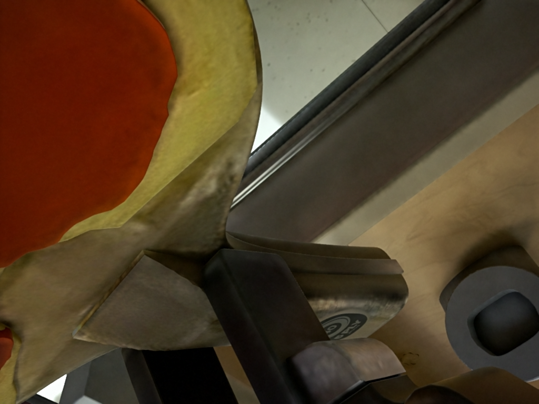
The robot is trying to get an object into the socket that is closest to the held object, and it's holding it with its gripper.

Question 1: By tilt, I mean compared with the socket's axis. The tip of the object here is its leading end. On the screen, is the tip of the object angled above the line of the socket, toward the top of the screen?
Yes
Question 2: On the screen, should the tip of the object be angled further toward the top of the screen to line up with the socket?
No
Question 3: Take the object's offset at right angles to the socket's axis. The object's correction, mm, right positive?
11 mm
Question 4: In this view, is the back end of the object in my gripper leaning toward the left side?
Yes
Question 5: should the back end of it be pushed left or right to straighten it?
right
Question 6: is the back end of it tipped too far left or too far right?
left
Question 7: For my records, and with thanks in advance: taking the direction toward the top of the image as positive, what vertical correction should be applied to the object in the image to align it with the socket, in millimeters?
-1 mm
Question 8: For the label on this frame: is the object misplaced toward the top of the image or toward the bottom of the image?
Top
